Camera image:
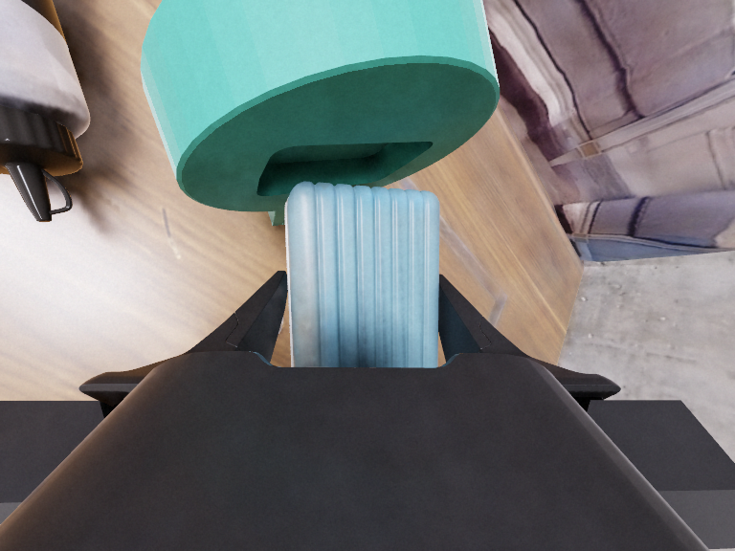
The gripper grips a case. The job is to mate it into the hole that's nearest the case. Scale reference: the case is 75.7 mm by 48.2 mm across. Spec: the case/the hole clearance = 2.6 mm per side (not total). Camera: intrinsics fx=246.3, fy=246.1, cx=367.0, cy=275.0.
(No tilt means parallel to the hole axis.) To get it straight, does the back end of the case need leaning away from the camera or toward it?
Away from the camera
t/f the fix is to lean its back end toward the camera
false
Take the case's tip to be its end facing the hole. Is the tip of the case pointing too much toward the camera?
No
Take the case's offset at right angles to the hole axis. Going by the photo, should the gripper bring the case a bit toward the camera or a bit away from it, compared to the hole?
A bit toward the camera, 8.4 mm.
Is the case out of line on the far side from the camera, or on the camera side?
On the far side from the camera, 8.4 mm.
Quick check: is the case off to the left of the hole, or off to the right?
It's off to the right.
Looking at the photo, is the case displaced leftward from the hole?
No
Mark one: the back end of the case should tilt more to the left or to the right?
right
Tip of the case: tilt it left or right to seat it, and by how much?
Left by 14.8°
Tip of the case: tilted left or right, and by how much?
Right by 14.8°
